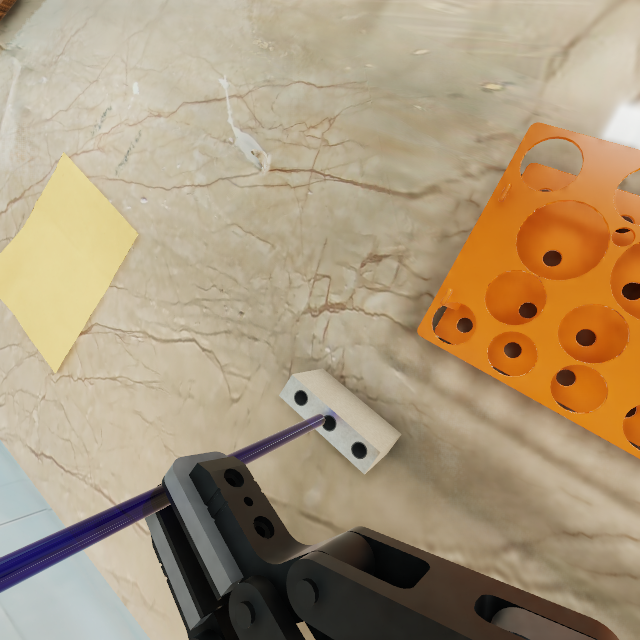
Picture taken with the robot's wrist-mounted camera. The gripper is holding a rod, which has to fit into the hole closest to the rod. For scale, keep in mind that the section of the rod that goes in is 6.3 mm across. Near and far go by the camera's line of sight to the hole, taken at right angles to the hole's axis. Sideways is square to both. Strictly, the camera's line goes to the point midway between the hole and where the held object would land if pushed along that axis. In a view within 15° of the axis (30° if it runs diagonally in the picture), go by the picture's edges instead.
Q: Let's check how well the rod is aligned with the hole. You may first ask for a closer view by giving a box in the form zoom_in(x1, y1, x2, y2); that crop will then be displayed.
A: zoom_in(270, 360, 370, 460)
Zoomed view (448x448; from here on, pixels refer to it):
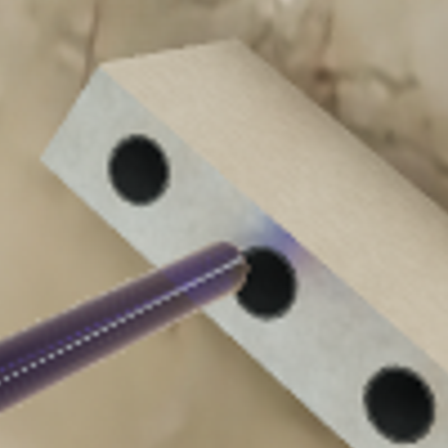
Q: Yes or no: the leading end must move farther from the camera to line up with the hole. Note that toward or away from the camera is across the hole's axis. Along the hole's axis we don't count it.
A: No
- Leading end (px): [231, 263]
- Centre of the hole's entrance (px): [264, 283]
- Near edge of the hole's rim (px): [290, 271]
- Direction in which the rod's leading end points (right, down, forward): [0.43, 0.02, 0.90]
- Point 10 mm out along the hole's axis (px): [226, 301]
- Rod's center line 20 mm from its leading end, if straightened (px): [150, 299]
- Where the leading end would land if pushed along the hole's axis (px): [234, 262]
